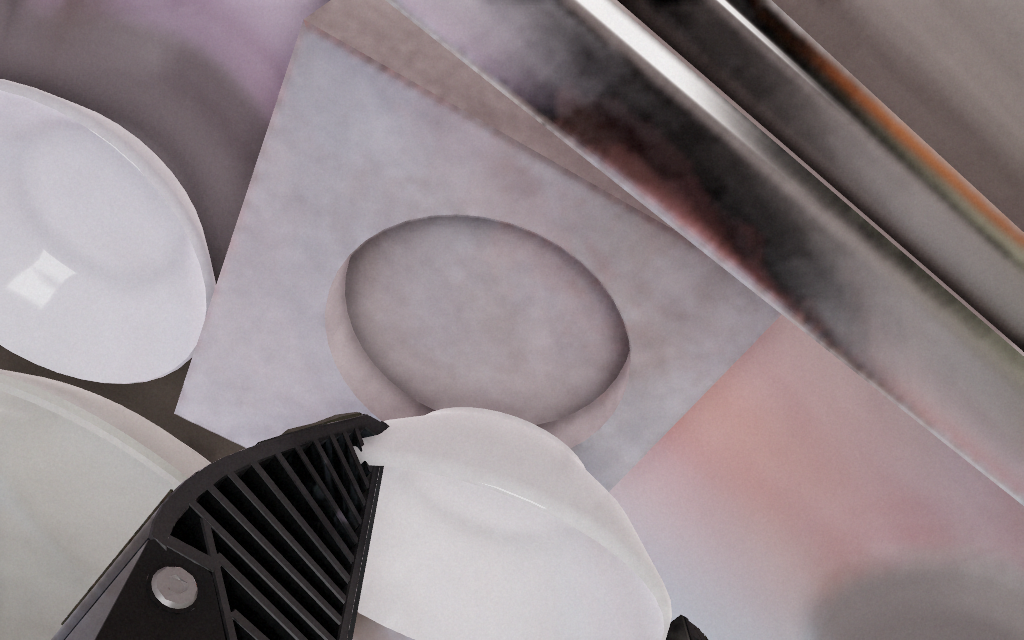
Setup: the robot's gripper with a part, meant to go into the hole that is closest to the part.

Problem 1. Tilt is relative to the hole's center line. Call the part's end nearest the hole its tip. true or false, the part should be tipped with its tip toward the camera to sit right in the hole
false
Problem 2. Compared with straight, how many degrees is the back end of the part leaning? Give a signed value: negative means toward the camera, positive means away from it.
+12°
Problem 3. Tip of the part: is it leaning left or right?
Right.
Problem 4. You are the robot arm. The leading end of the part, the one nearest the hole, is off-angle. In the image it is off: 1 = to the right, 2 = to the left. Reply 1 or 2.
1
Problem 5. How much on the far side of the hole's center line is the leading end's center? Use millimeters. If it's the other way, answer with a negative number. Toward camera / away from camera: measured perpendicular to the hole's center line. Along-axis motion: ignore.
+17.7
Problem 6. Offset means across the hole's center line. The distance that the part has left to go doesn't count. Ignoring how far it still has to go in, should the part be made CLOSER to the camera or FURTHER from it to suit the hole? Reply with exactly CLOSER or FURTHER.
CLOSER
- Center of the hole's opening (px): [474, 352]
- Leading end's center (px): [497, 466]
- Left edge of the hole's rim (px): [325, 307]
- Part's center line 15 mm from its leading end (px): [473, 536]
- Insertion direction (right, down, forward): [0.18, -0.58, 0.80]
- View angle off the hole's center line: 40 deg
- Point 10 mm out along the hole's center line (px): [461, 387]
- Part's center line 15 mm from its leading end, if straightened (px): [480, 529]
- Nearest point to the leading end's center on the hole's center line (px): [463, 383]
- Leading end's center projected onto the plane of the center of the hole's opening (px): [505, 433]
